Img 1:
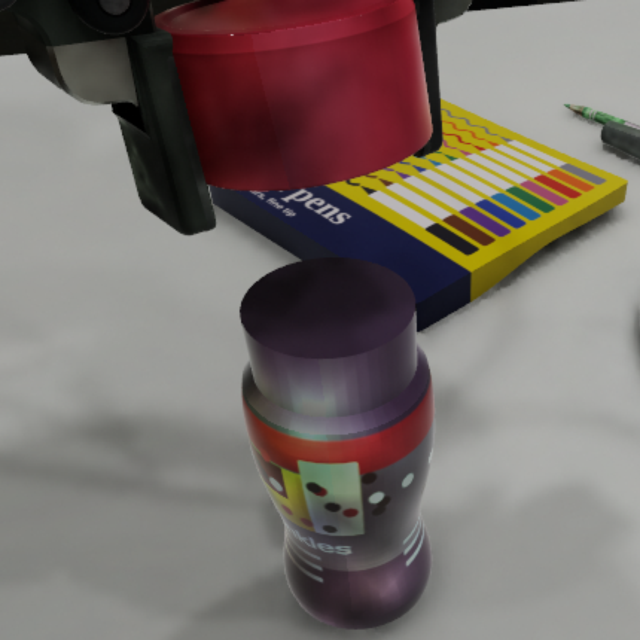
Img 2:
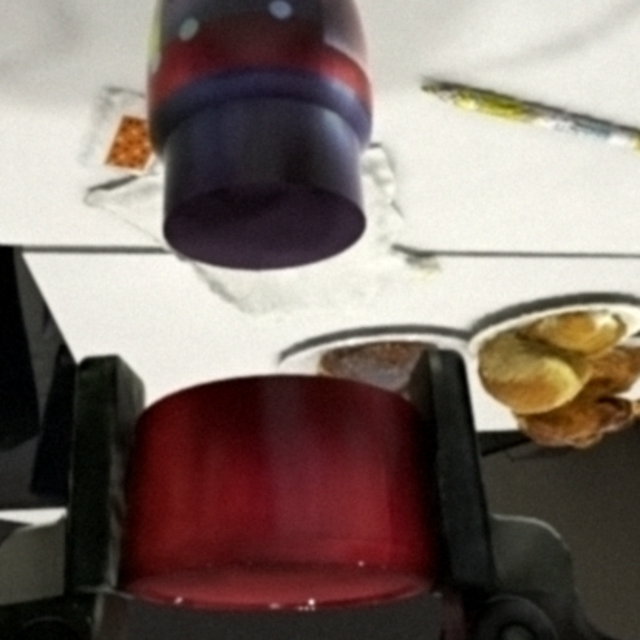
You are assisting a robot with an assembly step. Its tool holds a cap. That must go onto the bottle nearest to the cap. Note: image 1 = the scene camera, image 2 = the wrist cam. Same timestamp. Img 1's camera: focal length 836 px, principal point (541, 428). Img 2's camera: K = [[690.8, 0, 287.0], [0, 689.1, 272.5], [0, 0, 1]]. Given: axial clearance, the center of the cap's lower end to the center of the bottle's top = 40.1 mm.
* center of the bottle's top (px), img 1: (329, 303)
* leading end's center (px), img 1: (314, 144)
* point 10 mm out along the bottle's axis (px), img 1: (326, 268)
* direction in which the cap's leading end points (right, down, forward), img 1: [0.07, 0.79, 0.60]
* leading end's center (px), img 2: (278, 429)
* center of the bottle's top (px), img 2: (265, 233)
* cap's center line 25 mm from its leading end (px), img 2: (278, 576)
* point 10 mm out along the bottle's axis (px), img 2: (268, 278)
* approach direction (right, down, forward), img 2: [-0.06, -0.93, 0.37]
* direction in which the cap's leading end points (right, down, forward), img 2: [-0.01, -0.84, 0.54]
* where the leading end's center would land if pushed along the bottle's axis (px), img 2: (268, 232)
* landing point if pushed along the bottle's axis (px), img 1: (330, 302)
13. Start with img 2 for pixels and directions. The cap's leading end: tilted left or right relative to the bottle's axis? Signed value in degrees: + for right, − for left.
2.9
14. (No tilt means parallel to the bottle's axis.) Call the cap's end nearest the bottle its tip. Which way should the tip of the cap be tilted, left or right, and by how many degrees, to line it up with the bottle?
Left, 2.9 degrees
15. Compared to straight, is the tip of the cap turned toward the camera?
No
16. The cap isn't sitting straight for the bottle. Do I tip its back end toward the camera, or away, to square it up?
Away
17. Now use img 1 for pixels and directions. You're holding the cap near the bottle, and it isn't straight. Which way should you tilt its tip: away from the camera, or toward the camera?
away
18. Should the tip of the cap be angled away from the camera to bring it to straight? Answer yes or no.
yes
